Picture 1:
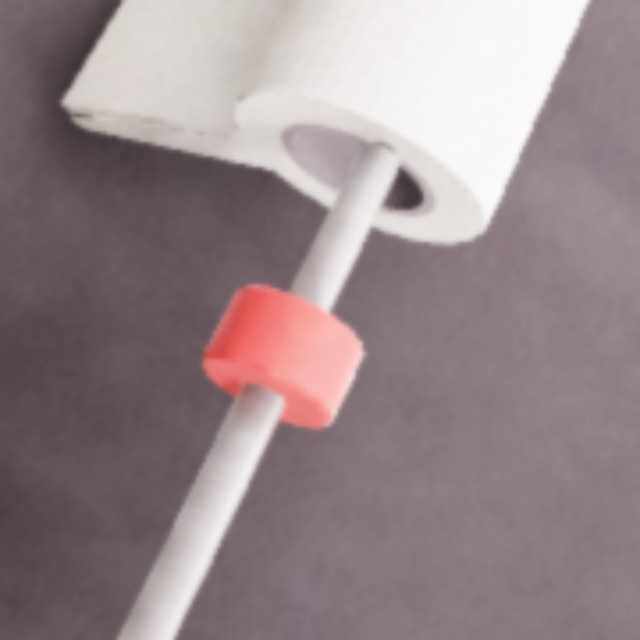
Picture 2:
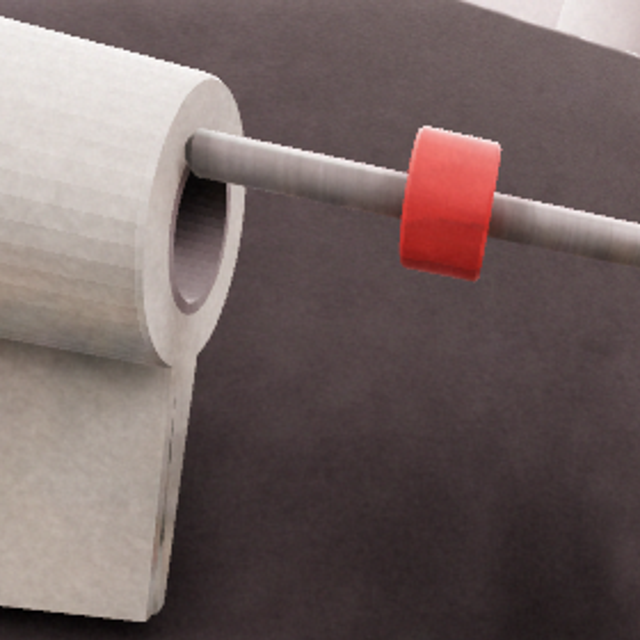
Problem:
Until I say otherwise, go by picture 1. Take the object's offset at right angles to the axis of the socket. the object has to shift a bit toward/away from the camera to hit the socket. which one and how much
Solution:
away, 10.5 mm

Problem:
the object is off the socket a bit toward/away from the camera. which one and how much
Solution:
toward, 10.5 mm

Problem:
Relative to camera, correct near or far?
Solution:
Far

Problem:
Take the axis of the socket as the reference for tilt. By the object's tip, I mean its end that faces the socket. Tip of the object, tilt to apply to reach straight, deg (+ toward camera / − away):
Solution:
3°

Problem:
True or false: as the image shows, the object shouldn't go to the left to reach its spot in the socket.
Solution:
False

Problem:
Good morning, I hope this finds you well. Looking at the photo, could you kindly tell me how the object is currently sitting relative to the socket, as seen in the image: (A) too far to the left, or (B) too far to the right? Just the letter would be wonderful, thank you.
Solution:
B

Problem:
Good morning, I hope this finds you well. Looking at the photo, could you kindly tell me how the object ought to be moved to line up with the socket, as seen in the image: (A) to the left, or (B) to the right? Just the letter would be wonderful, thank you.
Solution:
A
